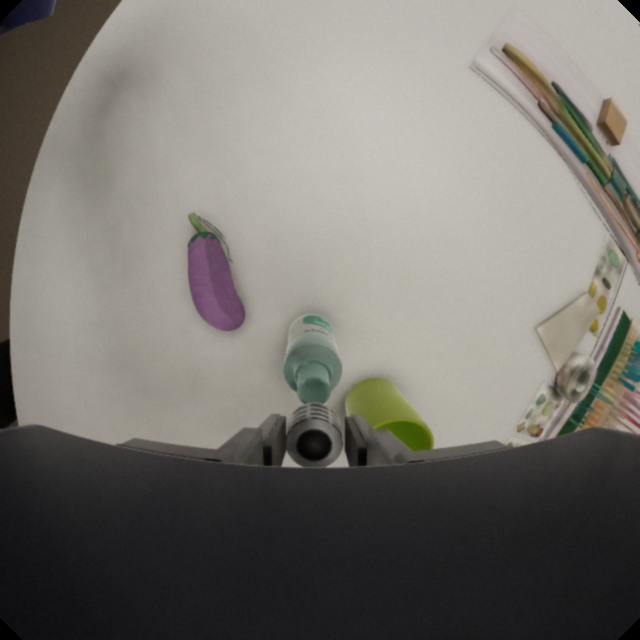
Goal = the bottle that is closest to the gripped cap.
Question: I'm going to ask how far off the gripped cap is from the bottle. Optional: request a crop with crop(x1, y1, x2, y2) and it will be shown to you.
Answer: crop(240, 340, 380, 480)
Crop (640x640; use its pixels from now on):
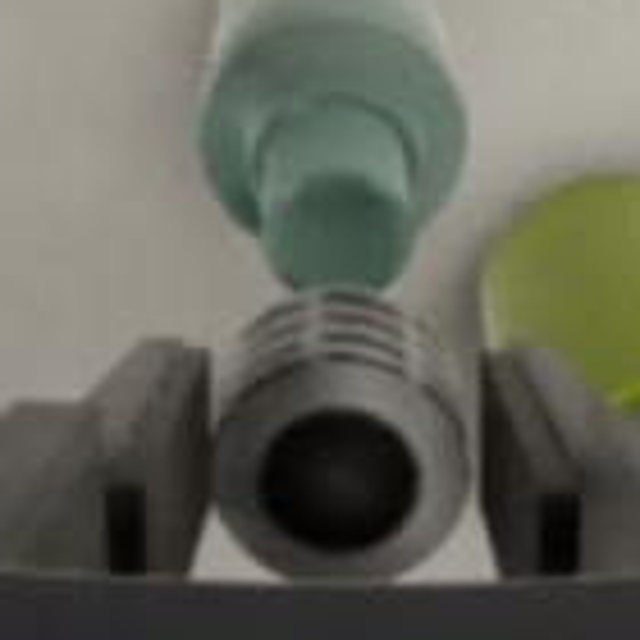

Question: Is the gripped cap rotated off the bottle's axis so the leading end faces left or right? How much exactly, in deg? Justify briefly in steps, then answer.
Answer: Leading end at (339, 399)
20 mm back along its center line: (339, 469)
If it were straight, that would be at (343, 512)
The difference has a component of 2.6 px left
At about 10.1 px/mm, that's 2.6 / 10.1 = 0.3 mm
Its back end leans asin(0.3 / 20) = 1° that way, so its leading end points right
Answer: right, 1°

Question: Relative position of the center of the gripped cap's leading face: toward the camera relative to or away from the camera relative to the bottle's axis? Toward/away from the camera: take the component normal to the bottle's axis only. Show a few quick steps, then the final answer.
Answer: Leading end at (339, 399), bottle at (337, 238)
Gap along the axis ≈ 29.7 mm
Pushed straight on, it lands at (334, 270)
Its miss has a component of 31.7 px away from the camera
Scale that way ≈ 6.62 px/mm
Offset = 31.7 / 6.62 = 4.8 mm
Answer: away

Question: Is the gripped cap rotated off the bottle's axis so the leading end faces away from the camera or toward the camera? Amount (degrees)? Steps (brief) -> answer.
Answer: Leading end at (339, 399)
20 mm back along its center line: (339, 469)
If it were straight, that would be at (343, 512)
The difference has a component of 39.0 px toward the camera
At about 7.61 px/mm, that's 39.0 / 7.61 = 5.1 mm
Its back end leans asin(5.1 / 20) = 15° that way, so its leading end points away from the camera
Answer: away, 15°

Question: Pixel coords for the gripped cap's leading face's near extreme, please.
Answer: (335, 284)

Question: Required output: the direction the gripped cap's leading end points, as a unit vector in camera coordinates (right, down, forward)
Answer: [-0.02, 0.00, 1.00]

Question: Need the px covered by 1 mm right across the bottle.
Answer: 7.7

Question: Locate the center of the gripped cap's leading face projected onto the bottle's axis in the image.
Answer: (343, 364)

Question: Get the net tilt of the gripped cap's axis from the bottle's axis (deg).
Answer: 15°
